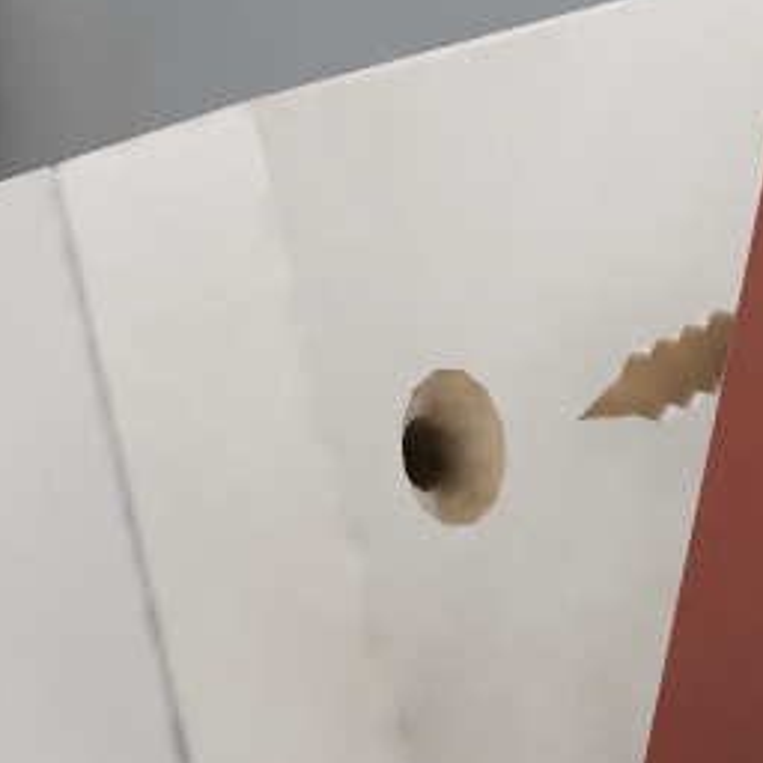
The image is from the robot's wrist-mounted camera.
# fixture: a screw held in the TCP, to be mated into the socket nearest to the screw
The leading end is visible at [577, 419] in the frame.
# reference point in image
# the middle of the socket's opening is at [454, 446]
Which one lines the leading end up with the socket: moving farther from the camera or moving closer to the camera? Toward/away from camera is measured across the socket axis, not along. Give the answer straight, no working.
Farther

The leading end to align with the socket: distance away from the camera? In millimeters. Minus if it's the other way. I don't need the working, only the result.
2.6

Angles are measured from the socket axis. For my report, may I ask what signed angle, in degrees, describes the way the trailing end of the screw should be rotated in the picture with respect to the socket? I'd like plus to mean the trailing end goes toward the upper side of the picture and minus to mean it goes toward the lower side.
-10°

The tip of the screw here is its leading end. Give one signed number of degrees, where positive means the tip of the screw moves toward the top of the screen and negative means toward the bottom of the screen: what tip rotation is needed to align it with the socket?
10

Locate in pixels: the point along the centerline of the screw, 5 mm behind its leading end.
[652, 383]

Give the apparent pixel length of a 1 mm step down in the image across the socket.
20.7

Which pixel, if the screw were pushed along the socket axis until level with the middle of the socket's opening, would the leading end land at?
[419, 456]

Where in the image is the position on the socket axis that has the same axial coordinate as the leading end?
[611, 410]

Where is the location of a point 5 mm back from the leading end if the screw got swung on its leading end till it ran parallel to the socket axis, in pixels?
[655, 402]

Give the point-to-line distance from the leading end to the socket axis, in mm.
2.6 mm
